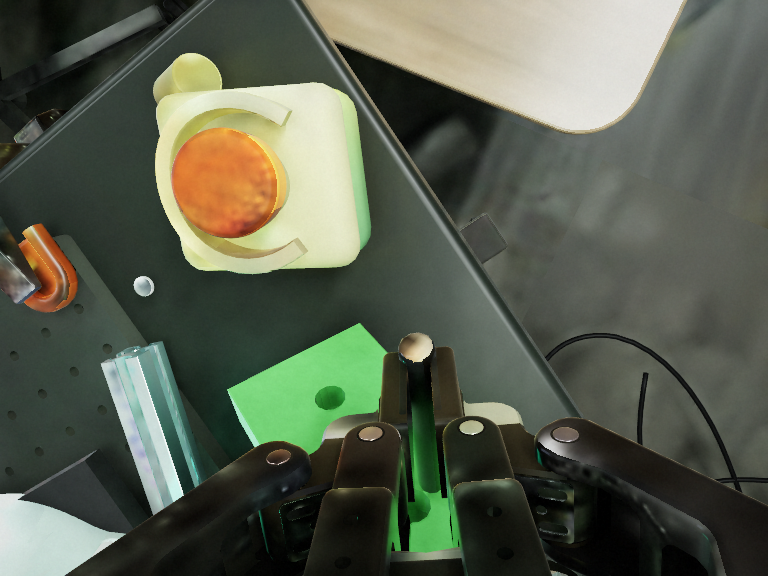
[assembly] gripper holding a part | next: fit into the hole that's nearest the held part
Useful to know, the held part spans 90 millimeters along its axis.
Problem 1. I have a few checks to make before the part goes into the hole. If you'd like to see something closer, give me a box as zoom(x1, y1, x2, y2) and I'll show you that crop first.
zoom(360, 370, 530, 540)
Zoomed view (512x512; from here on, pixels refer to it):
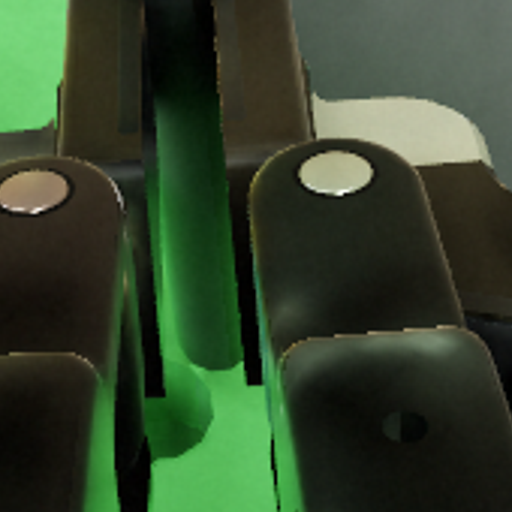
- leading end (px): [216, 338]
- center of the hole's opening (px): [157, 408]
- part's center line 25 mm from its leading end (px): [205, 249]
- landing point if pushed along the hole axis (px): [218, 363]
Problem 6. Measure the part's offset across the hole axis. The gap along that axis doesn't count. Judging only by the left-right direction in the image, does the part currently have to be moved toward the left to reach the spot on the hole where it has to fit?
Yes
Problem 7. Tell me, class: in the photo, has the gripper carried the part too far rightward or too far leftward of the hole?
It has carried it too far rightward.
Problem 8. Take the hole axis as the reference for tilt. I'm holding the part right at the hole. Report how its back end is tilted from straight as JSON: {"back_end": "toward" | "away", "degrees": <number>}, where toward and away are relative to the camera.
{"back_end": "toward", "degrees": 11}
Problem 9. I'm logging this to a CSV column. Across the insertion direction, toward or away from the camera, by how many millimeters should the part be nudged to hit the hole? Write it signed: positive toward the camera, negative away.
5.1
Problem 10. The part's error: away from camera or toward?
Away from the camera.
